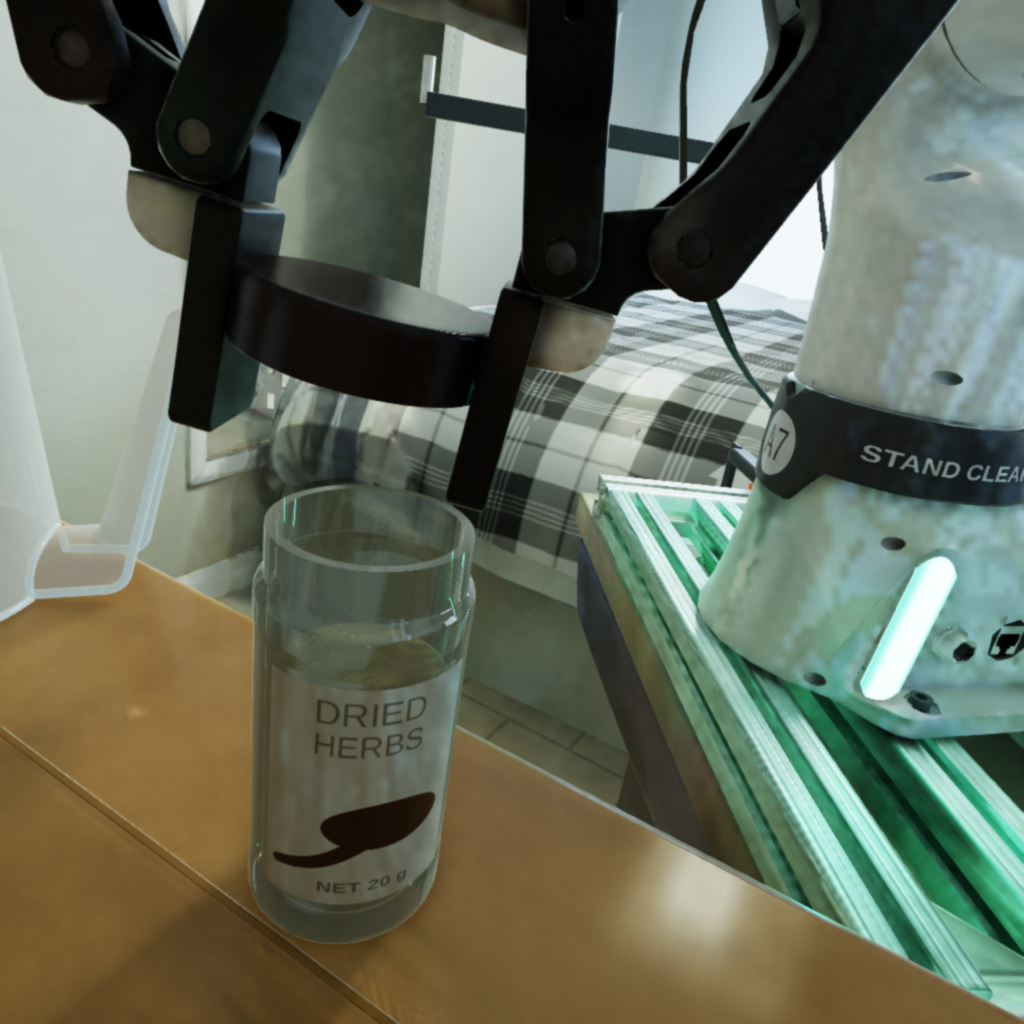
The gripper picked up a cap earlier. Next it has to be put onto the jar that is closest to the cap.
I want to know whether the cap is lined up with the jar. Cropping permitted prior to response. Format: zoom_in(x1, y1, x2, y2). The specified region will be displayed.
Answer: zoom_in(130, 250, 650, 770)
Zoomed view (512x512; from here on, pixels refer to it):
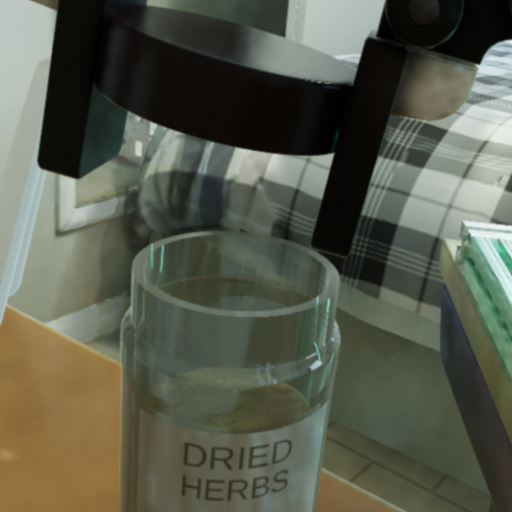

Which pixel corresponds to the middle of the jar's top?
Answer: [239, 268]

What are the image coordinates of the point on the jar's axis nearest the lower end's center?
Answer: [251, 116]

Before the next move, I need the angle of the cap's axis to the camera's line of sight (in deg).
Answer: 76 degrees

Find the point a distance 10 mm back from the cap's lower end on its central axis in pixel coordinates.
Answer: [238, 53]

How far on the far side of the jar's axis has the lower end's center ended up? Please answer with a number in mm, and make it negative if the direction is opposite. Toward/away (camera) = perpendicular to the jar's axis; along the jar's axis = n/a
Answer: 3

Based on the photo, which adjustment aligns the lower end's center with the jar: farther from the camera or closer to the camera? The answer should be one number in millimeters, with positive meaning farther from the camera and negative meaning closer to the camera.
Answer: -3

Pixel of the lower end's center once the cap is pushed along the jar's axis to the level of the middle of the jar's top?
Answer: [215, 260]

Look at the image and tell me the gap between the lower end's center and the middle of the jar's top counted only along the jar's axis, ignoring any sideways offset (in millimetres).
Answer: 29 mm

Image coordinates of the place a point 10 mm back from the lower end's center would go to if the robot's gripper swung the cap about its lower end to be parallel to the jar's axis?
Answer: [230, 52]

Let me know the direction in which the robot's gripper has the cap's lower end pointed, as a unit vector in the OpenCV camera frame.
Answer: [-0.28, 0.89, 0.37]

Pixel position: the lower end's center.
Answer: [226, 109]

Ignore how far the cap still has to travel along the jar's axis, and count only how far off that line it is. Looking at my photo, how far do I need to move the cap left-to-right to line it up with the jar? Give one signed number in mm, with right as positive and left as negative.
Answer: +4 mm
